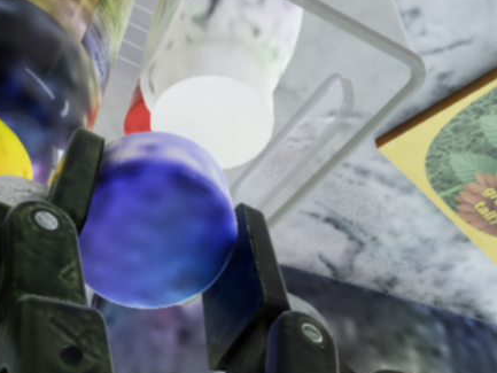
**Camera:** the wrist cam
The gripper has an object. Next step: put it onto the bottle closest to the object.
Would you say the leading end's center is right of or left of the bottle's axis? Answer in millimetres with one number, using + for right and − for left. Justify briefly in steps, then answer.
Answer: Leading end at (150, 202), bottle at (211, 126)
Gap along the axis ≈ 33.4 mm
Pushed straight on, it lands at (166, 118)
Its miss has a component of 45.8 px left
Scale that way ≈ 3.44 px/mm
Offset = 45.8 / 3.44 = 13.3 mm
Answer: -13.3
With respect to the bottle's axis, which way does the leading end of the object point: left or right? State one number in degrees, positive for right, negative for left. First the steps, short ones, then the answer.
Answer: Leading end at (150, 202)
10 mm back along its center line: (150, 224)
If it were straight, that would be at (144, 233)
The difference has a component of 4.5 px right
At about 4.23 px/mm, that's 4.5 / 4.23 = 1.1 mm
Its rear end leans asin(1.1 / 10) = 6° that way, so its leading end points left
Answer: -6
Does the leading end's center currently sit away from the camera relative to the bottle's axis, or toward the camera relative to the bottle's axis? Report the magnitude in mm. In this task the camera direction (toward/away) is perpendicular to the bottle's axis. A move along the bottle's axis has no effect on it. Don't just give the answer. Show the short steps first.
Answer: Leading end at (150, 202), bottle at (211, 126)
Gap along the axis ≈ 33.4 mm
Pushed straight on, it lands at (166, 118)
Its miss has a component of 1.5 px toward the camera
Scale that way ≈ 2.64 px/mm
Offset = 1.5 / 2.64 = 0.6 mm
Answer: Toward, 0.6 mm
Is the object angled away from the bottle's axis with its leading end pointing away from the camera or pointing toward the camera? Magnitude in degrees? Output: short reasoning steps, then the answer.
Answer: Leading end at (150, 202)
10 mm back along its center line: (150, 224)
If it were straight, that would be at (144, 233)
The difference has a component of 8.4 px toward the camera
At about 2.73 px/mm, that's 8.4 / 2.73 = 3.1 mm
Its rear end leans asin(3.1 / 10) = 18° that way, so its leading end points away from the camera
Answer: Away, 18°
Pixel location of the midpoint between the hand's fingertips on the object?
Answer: (154, 197)
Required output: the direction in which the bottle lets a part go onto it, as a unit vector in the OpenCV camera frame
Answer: [0.12, -0.66, 0.74]
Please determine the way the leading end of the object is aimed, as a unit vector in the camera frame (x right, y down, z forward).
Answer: [-0.02, -0.41, 0.91]
